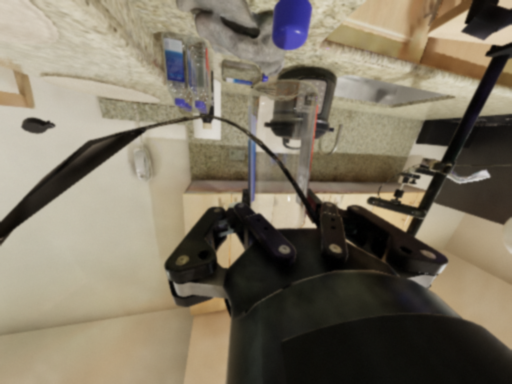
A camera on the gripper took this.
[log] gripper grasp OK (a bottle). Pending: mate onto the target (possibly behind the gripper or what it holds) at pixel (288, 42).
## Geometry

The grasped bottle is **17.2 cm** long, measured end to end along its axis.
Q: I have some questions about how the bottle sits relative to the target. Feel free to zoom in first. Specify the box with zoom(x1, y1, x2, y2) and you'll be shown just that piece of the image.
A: zoom(170, 0, 370, 200)
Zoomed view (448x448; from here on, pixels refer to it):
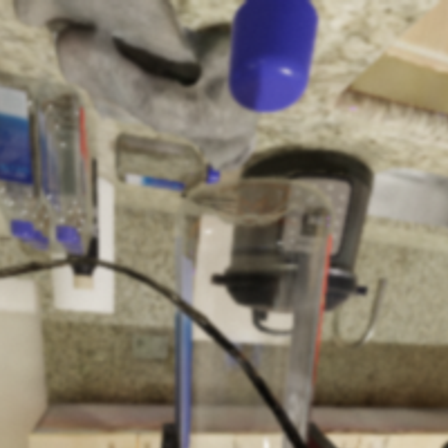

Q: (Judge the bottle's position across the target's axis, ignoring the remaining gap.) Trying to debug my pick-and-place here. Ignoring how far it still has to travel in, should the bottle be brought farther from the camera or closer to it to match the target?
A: Farther

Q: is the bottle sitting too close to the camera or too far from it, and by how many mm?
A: too close to the camera, 4.1 mm

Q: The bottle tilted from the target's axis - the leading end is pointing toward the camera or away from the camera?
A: away

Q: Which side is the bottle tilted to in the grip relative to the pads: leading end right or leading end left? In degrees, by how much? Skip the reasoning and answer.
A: 0°
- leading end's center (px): (251, 201)
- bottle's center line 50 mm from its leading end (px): (244, 327)
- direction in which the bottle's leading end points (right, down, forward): [0.01, -0.96, -0.28]
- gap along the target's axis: 36.2 mm
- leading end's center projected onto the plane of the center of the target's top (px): (263, 89)
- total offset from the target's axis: 4.3 mm
